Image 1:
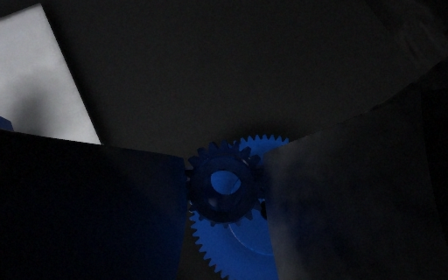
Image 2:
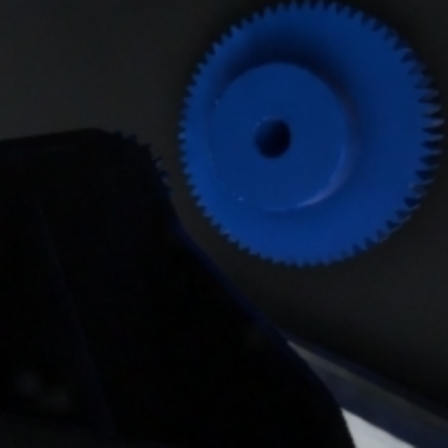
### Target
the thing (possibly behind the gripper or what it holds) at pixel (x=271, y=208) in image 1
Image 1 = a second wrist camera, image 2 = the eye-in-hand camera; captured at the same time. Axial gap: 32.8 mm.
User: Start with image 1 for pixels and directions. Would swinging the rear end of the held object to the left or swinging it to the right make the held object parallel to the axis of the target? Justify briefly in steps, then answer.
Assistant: Leading end at (226, 179)
20 mm back along its center line: (223, 190)
If it were straight, that would be at (229, 167)
The difference has a component of 6.0 px to the left
At about 4.45 px/mm, that's 6.0 / 4.45 = 1.3 mm
Its rear end leans asin(1.3 / 20) = 4° that way, so its leading end points to the right
Answer: Right
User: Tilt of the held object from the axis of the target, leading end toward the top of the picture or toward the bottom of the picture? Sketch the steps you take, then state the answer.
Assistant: Leading end at (226, 179)
20 mm back along its center line: (223, 190)
If it were straight, that would be at (229, 167)
The difference has a component of 22.3 px toward the bottom of the picture
At about 4.44 px/mm, that's 22.3 / 4.44 = 5.0 mm
Its rear end leans asin(5.0 / 20) = 14° that way, so its leading end points toward the top of the picture
Answer: Up
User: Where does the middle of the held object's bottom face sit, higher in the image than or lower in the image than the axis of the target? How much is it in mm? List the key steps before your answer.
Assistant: Leading end at (226, 179), target at (271, 208)
Gap along the axis ≈ 32.8 mm
Pushed straight on, it lands at (222, 191)
Its miss has a component of 17.3 px toward the top of the picture
Scale that way ≈ 2.7 px/mm
Offset = 17.3 / 2.7 = 6.4 mm
Answer: 6.4 mm higher
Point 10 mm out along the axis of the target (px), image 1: (276, 207)
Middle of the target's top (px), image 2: (271, 137)
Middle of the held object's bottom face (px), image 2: (122, 184)
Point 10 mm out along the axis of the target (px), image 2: (251, 137)
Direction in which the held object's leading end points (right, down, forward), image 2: [0.47, -0.32, 0.82]
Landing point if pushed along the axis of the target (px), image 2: (205, 174)
